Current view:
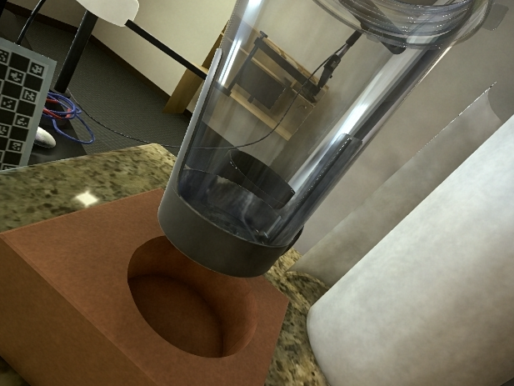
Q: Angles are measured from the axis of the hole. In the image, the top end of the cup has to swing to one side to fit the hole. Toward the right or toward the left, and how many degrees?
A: Toward the right, 8°
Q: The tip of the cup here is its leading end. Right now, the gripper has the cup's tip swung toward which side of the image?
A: Right
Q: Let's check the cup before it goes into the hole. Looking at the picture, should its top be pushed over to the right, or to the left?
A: Right
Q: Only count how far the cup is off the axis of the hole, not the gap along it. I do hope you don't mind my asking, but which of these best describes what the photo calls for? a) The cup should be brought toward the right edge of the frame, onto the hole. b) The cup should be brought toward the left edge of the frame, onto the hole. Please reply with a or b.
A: a
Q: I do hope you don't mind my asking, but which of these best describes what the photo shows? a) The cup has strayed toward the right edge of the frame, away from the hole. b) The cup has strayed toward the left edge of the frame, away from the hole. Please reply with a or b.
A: b
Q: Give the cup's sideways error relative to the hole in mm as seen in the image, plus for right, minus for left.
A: -10.4 mm
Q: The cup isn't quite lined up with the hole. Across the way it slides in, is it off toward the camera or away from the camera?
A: away
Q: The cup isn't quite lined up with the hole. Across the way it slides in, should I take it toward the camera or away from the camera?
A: toward
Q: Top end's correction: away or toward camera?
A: toward
